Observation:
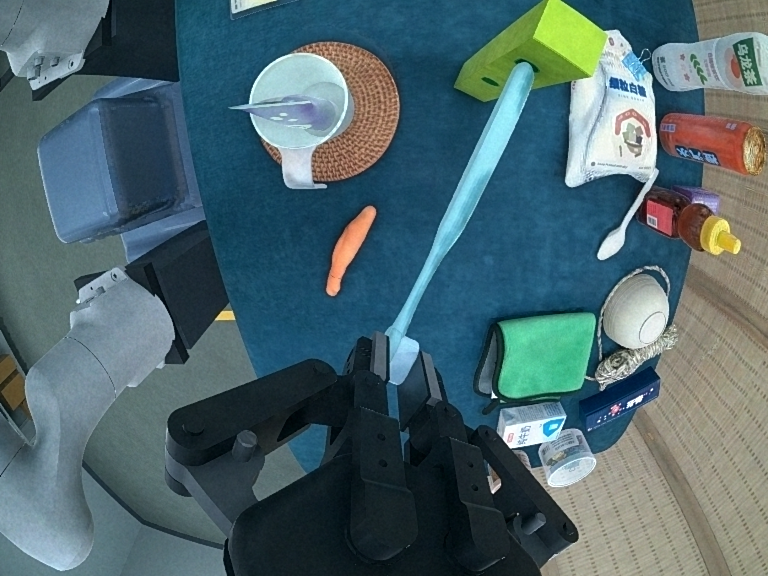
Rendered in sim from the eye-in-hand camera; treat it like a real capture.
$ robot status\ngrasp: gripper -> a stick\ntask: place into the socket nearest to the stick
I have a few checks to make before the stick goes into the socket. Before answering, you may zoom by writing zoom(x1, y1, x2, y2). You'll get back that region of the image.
zoom(460, 10, 580, 130)
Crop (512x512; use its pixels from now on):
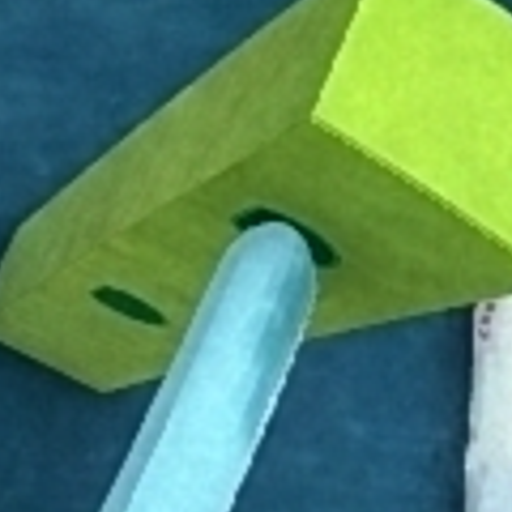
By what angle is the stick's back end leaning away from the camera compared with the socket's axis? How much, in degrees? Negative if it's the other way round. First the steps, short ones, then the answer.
If it were straight, the stick would be seen about 70° from end-on
It's seen about 48° from end-on
Its back end leans 70 - 48 = 22° nearer to the camera, so its leading end points further from the camera
Answer: -22
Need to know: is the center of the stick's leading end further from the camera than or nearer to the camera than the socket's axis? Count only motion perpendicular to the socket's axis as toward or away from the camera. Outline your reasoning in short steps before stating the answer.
Leading end at (282, 239), socket at (283, 236)
Gap along the axis ≈ 3.4 mm
Pushed straight in, it lands at (290, 220)
Its miss has a component of 17.8 px nearer to the camera
Scale that way ≈ 2.36 px/mm
Offset = 17.8 / 2.36 = 7.5 mm
Answer: nearer
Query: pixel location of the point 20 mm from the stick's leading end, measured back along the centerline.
(238, 337)
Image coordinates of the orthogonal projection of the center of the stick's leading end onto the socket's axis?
(274, 255)
